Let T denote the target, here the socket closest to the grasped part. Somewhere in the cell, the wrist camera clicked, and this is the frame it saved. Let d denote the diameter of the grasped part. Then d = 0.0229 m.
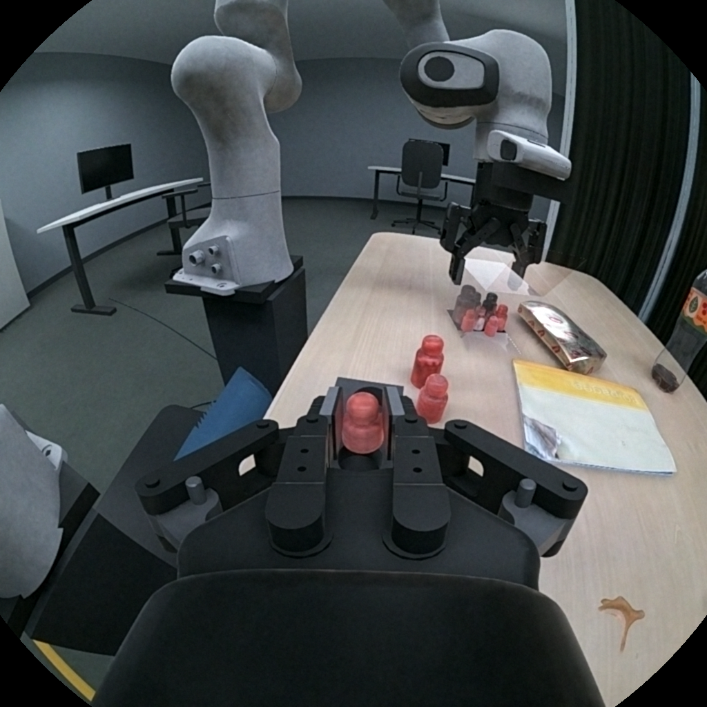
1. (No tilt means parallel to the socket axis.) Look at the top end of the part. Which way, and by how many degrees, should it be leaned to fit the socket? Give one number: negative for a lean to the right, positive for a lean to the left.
-4°
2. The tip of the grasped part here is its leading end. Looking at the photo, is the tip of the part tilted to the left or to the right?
To the right.
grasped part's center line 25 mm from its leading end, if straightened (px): (366, 408)
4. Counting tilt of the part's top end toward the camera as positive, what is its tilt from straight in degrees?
-4°
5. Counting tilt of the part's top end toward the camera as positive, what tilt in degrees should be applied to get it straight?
4°
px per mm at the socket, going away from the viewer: 1.3
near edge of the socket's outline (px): (358, 477)
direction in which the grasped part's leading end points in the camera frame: [0.02, 0.84, 0.54]
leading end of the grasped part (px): (362, 438)
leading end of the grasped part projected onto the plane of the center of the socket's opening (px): (360, 460)
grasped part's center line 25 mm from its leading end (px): (362, 405)
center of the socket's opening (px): (360, 458)
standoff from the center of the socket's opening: 23.2 mm
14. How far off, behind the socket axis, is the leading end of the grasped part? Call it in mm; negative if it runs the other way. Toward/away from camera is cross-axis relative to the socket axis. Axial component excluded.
-1.6
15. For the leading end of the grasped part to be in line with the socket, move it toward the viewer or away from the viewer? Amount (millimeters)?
away, 1.6 mm
